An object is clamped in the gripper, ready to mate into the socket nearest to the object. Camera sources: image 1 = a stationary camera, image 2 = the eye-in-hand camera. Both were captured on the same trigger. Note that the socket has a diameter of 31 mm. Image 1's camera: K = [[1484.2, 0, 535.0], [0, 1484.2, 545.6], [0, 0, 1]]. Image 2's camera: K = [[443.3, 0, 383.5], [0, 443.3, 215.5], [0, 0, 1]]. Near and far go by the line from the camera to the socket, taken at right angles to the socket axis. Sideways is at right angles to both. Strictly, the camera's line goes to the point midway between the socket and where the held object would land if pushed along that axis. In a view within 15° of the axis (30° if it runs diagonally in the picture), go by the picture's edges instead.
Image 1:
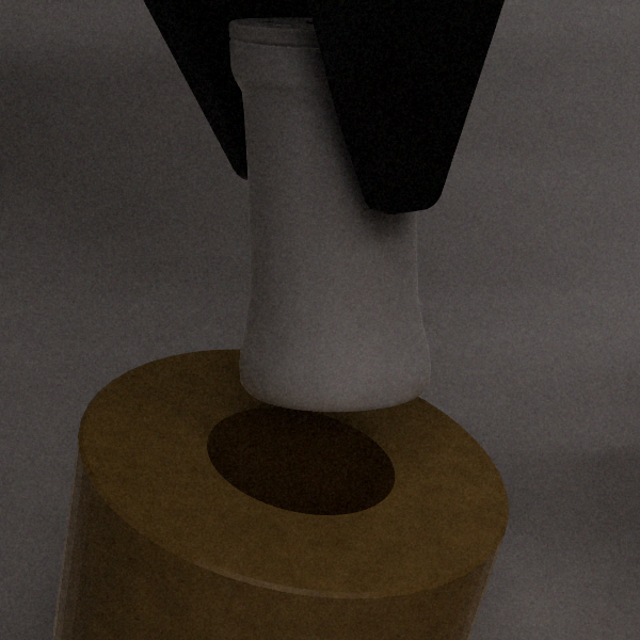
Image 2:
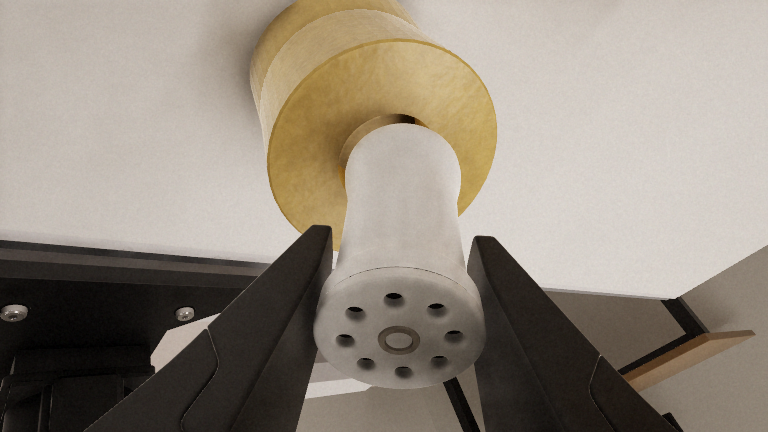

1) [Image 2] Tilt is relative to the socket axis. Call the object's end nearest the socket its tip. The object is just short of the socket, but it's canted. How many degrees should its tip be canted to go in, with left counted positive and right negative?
+16°
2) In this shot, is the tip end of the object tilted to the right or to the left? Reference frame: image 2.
It's tilted to the right.
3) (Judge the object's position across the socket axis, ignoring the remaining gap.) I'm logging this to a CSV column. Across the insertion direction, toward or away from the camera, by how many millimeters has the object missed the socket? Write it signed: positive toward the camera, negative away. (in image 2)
3
